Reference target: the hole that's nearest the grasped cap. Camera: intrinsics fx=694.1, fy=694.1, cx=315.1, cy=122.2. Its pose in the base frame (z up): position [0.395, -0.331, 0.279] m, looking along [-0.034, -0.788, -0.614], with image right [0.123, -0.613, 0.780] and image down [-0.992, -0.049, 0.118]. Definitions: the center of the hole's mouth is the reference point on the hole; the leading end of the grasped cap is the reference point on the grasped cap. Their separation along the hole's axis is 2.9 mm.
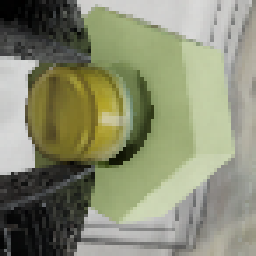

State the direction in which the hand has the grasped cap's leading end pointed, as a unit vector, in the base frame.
[0.05, -0.97, -0.23]
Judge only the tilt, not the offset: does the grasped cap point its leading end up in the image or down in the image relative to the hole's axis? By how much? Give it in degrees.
up, 4.1°
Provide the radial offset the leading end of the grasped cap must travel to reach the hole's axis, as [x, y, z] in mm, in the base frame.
[0.5, -0.5, 1.5]
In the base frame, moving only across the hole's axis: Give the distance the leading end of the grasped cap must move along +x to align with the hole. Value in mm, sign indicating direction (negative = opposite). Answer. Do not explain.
+0.5
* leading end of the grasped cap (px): (95, 113)
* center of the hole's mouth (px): (106, 112)
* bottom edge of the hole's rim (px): (102, 167)
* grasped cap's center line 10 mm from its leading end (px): (69, 114)
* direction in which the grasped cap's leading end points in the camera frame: [0.42, -0.03, 0.91]
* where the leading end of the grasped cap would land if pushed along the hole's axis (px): (101, 113)
